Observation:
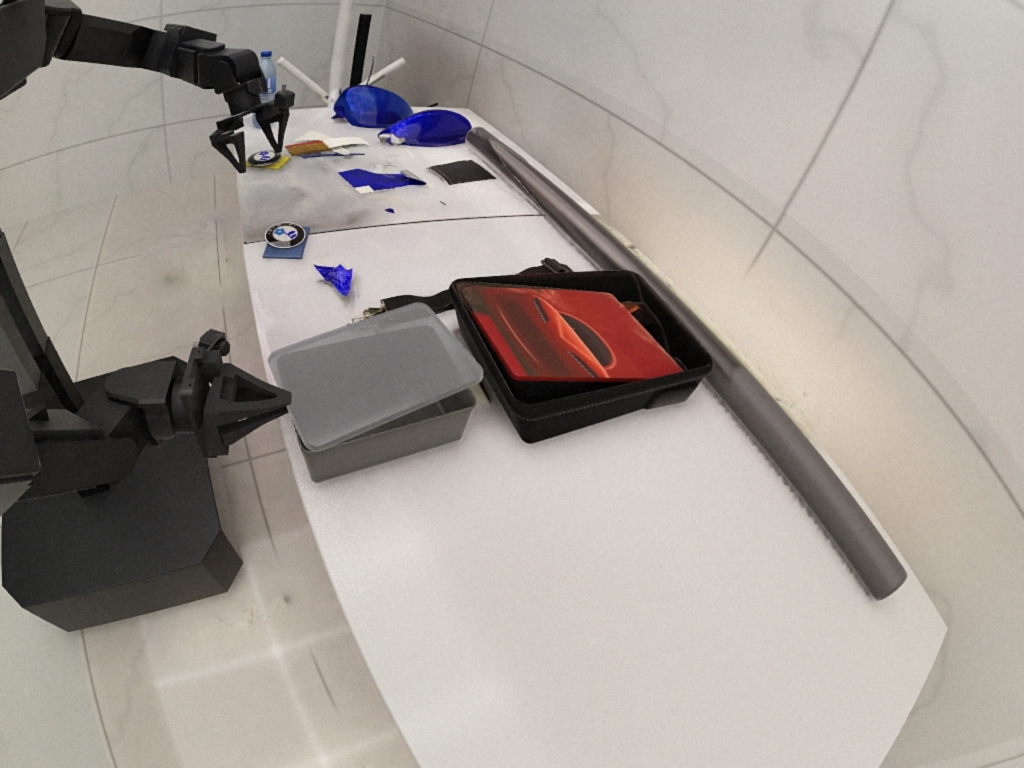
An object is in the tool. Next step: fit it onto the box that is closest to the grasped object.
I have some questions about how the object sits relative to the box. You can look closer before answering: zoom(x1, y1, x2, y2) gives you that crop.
zoom(220, 270, 560, 610)
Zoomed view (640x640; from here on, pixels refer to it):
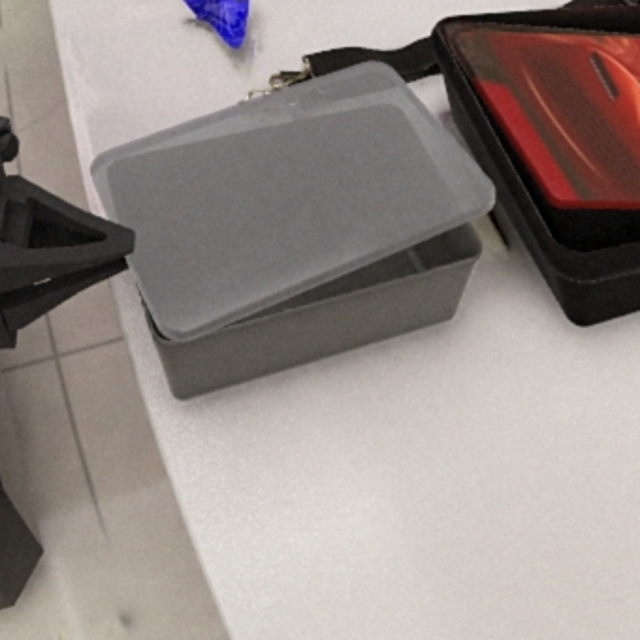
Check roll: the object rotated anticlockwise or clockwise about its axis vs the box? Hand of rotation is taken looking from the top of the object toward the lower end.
anticlockwise
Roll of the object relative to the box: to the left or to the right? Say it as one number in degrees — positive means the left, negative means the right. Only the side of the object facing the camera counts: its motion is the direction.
-7
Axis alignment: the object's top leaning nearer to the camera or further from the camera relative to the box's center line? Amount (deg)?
1 deg further
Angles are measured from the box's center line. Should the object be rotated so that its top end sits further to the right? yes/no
yes
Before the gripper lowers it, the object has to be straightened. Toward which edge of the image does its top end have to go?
Right
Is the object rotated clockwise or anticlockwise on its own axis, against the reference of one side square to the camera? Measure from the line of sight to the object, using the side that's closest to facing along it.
anticlockwise
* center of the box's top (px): (289, 207)
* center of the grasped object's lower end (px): (287, 186)
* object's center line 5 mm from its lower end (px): (287, 180)
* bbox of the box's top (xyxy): [102, 100, 490, 349]
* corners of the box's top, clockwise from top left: (102, 161), (397, 100), (490, 255), (155, 349)
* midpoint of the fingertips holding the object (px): (135, 247)
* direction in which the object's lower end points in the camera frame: [-0.16, 0.67, 0.72]
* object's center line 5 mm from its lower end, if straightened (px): (288, 180)
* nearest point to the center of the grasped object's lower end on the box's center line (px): (290, 184)
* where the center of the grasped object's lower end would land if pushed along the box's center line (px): (286, 209)
